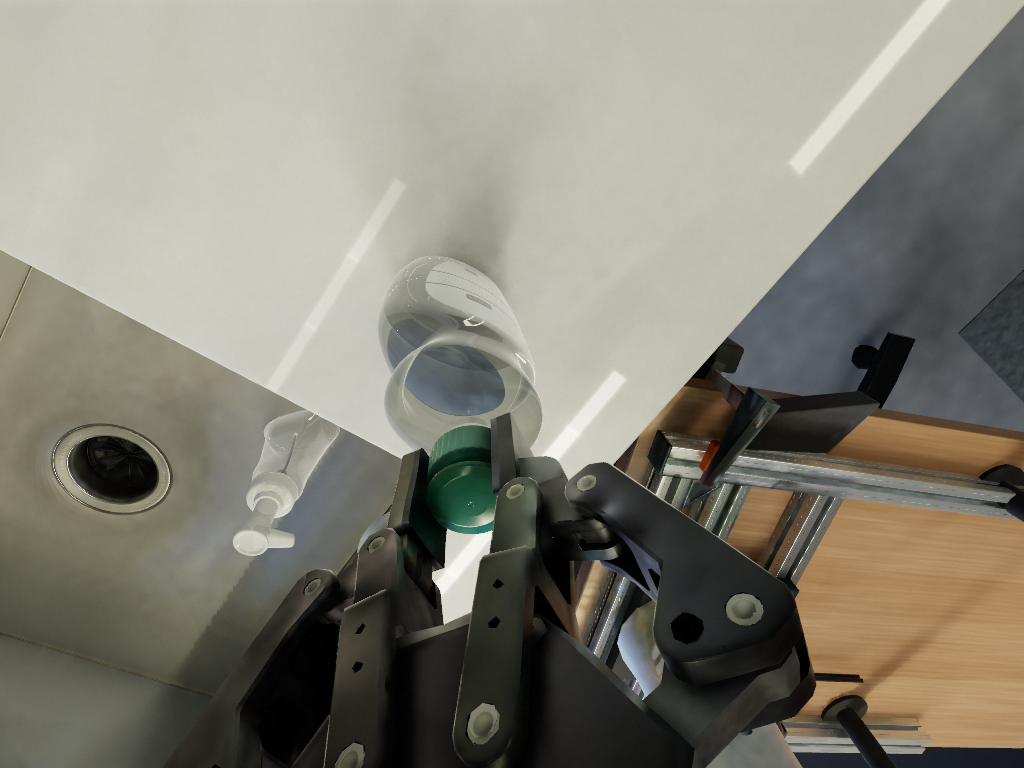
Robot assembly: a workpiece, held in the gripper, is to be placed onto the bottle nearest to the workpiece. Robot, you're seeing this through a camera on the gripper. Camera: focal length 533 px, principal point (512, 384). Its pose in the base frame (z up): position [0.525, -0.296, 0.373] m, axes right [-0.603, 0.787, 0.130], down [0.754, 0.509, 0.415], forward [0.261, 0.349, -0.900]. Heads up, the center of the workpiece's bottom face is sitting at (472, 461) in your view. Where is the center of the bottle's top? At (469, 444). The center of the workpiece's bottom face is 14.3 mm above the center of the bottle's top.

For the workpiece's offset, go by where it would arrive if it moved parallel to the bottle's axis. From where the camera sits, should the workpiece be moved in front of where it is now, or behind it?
behind
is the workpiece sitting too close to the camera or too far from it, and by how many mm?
too close to the camera, 2.0 mm
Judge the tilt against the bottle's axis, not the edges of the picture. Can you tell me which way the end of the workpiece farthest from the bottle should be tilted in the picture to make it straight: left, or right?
Right
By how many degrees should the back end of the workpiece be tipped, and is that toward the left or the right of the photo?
5.0°, toward the right.
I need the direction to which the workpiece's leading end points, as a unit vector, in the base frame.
[-0.10, 0.03, -0.99]
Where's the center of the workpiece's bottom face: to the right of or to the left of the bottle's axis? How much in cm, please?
right, 0.06 cm
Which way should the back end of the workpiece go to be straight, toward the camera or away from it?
Toward the camera, by 3.3°.
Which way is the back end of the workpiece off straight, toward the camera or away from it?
Away from the camera, by 3.3°.
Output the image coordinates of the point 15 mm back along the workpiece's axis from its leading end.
(472, 489)
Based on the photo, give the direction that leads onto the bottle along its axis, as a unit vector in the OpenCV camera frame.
[-0.13, -0.42, 0.90]
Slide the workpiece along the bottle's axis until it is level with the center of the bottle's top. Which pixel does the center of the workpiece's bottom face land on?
(470, 439)
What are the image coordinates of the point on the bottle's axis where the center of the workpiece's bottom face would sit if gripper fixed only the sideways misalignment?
(471, 466)
